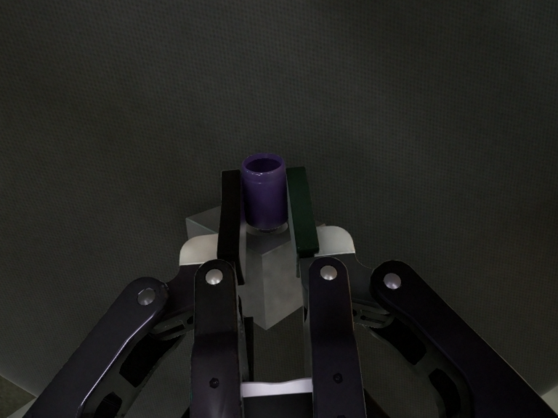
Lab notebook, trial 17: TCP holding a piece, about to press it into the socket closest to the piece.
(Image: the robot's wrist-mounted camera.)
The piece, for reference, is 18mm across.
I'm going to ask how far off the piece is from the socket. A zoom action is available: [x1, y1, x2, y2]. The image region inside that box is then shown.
[190, 140, 330, 280]
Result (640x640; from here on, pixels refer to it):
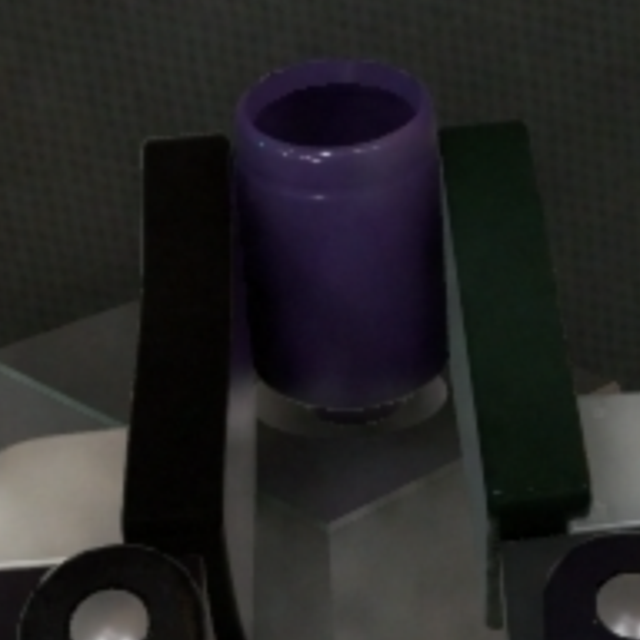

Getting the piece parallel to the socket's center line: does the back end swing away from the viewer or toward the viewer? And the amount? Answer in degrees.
13.8° away

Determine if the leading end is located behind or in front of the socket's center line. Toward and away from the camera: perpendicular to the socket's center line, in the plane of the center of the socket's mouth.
In front

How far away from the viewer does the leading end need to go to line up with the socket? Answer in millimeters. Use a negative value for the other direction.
7.5

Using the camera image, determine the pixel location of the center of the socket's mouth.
[347, 393]

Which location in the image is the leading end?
[355, 394]

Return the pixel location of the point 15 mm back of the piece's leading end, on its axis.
[344, 255]

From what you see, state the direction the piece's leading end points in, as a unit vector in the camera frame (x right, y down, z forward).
[0.04, 0.80, 0.59]

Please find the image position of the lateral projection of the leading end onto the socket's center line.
[346, 360]

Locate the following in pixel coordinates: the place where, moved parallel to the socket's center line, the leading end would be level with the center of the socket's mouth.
[356, 428]

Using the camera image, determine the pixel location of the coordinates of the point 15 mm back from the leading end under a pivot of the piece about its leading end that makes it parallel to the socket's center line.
[347, 235]

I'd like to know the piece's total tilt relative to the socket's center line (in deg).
13.8
